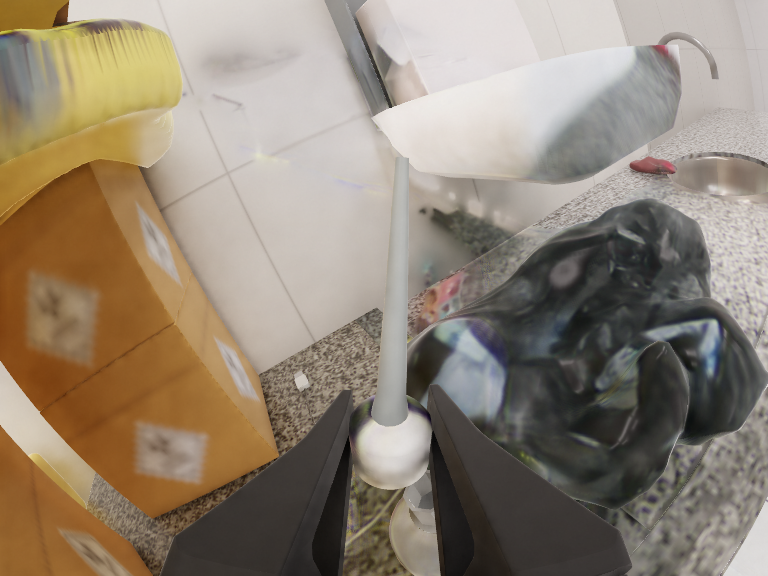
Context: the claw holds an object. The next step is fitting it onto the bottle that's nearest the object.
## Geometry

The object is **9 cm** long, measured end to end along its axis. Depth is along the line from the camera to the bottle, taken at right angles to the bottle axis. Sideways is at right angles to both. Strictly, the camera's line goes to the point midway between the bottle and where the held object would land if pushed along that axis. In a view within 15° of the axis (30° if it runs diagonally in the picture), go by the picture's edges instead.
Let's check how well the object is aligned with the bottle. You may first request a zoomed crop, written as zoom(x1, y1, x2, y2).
zoom(240, 260, 550, 570)
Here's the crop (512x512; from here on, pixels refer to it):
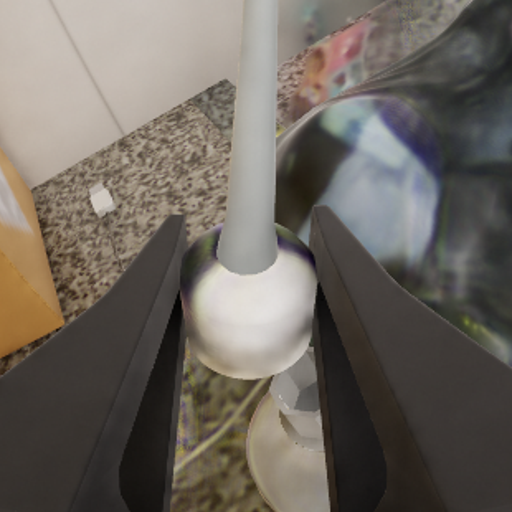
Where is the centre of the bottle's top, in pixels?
[310, 381]
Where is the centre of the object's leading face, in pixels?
[249, 326]
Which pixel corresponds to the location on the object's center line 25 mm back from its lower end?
[247, 244]
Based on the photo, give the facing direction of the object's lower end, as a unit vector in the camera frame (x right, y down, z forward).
[0.02, 0.88, 0.47]
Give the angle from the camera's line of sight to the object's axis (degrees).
35°
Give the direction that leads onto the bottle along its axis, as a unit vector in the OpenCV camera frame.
[0.35, 0.83, 0.44]
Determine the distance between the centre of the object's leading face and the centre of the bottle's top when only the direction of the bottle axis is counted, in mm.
27.5 mm
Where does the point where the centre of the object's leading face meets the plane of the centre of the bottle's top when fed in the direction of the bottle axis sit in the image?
[288, 386]
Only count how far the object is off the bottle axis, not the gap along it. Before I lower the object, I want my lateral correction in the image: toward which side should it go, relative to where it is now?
The right.
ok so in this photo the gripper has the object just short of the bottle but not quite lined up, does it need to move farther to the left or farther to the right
farther to the right
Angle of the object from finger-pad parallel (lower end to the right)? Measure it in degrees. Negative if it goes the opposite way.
1
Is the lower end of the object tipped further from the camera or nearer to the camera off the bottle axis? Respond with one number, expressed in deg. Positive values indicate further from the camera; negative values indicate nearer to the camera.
8
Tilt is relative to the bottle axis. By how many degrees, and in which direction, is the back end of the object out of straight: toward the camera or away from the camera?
8°, toward the camera
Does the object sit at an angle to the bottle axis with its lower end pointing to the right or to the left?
Left
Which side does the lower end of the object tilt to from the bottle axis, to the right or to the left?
Left
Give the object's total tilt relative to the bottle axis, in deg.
19°
